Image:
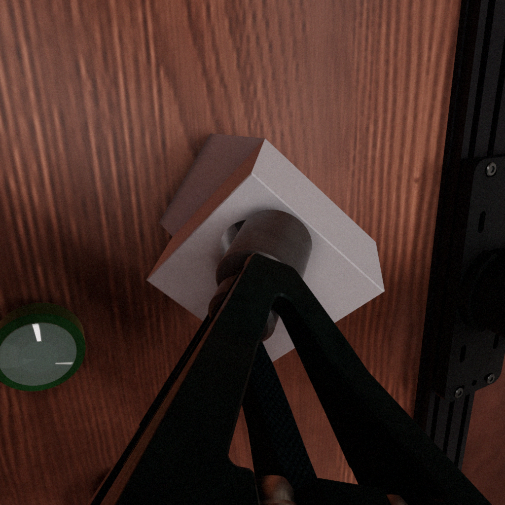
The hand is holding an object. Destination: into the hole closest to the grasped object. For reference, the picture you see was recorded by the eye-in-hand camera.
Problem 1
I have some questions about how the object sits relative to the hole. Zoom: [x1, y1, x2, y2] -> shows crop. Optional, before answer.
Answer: [180, 110, 390, 320]
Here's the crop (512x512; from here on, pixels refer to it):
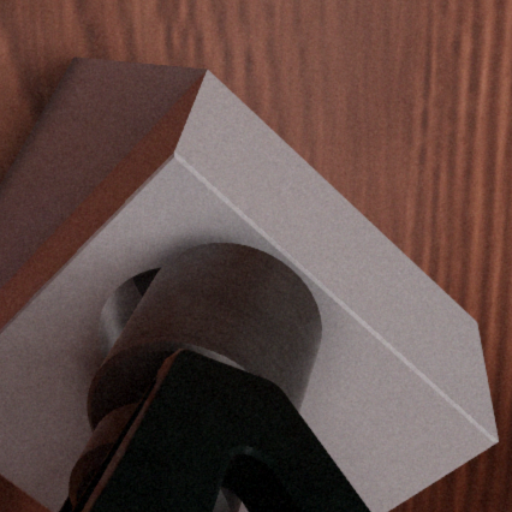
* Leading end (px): (233, 319)
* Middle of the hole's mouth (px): (183, 342)
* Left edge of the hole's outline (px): (98, 322)
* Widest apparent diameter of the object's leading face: 179 px
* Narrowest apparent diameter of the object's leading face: 145 px
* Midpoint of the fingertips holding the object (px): (165, 441)
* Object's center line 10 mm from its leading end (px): (216, 358)
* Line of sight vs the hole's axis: 35°
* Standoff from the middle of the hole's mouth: 5.8 mm
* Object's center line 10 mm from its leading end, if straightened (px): (225, 358)
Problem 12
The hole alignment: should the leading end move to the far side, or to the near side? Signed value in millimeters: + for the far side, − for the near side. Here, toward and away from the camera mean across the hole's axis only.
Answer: 10.0
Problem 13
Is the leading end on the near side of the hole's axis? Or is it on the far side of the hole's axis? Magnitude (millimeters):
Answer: 10.0 mm to the near side
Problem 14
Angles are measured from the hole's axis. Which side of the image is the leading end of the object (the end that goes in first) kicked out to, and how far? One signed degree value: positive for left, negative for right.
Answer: -7°
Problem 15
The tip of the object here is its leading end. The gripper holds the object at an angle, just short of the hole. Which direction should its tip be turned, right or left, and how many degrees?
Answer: Left, 7 degrees
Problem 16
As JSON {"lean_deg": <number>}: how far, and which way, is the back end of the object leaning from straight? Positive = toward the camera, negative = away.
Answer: {"lean_deg": -2}
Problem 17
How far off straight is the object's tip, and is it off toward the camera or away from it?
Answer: 2°, toward the camera
